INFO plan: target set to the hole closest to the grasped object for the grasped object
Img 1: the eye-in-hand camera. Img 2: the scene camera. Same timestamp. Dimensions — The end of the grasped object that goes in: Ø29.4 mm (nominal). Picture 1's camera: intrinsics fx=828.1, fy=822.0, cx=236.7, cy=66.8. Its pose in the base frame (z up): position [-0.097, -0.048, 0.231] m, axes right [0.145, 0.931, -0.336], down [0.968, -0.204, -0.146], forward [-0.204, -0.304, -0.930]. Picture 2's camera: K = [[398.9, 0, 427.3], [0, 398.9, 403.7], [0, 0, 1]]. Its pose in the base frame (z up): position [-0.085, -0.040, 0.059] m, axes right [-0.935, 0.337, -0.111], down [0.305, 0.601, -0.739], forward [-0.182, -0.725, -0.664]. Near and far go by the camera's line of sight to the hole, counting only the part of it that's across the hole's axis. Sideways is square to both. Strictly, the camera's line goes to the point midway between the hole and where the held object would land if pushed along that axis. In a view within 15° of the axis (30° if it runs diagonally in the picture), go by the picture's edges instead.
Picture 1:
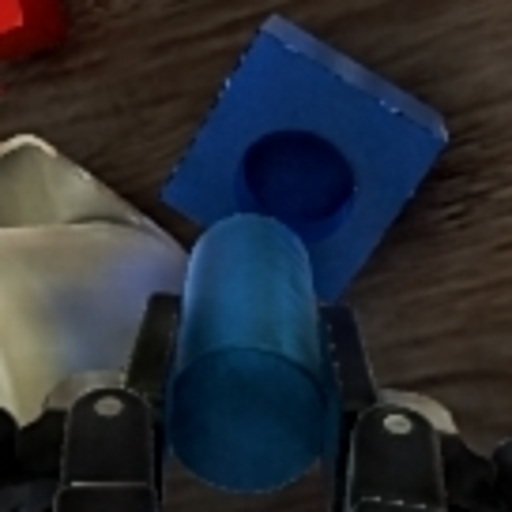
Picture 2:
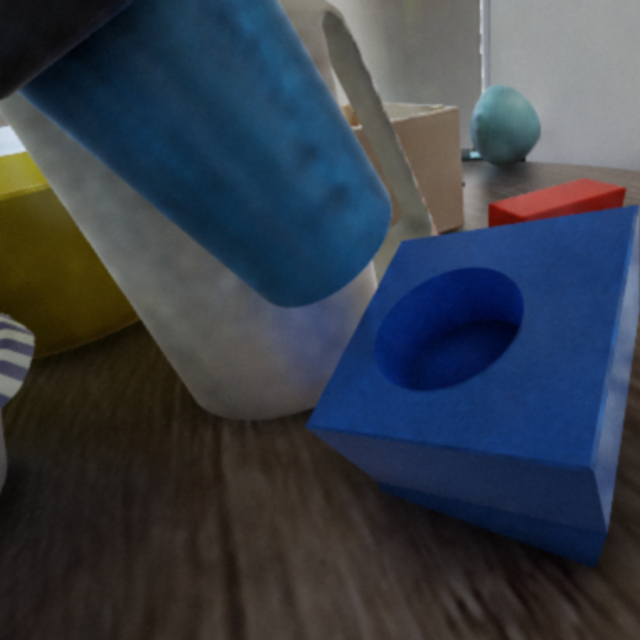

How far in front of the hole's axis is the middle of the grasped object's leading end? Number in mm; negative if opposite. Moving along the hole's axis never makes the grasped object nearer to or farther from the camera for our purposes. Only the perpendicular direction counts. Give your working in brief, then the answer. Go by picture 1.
Picture 1: leading end at [249, 268], hole at [293, 188]
Picture 2: leading end at [322, 242], hole at [443, 324]
Let g be the gap along the axis, d the offset away from picture 1's camera, and s the offset to the right in picture 1
s ≈ -3.9 mm
In picture 1 it looks 22.1 mm out along the axis: 0.34 g + 0.94 d + 0.02 s = 22.1
In picture 2 it looks 23.7 mm out along the axis: 0.76 g + 0.29 d - 0.58 s = 23.7
Solving: g = 22.3 mm, d = 15.5 mm
So: -15.5
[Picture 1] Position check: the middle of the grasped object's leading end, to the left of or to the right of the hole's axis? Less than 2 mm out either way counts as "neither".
left
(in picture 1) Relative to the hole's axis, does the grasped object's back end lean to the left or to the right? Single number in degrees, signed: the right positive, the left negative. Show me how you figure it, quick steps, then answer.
Leading end at [249, 268]
50 mm back along its center line: [246, 389]
If it were straight, that would be at [208, 381]
The difference has a component of 39.0 px to the right
At about 5.4 px/mm, that's 39.0 / 5.4 = 7.2 mm
Its back end leans asin(7.2 / 50) = 8° that way, so its leading end points to the left
So: 8
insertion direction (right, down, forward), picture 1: [0.17, -0.19, 0.97]
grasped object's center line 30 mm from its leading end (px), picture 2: [169, 60]
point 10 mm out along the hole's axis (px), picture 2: [424, 287]
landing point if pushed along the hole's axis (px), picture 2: [382, 324]
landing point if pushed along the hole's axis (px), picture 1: [262, 234]
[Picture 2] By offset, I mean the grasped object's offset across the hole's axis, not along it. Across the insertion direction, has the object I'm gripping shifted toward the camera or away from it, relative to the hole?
It has shifted away from the camera.
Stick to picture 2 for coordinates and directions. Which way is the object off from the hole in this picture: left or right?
left
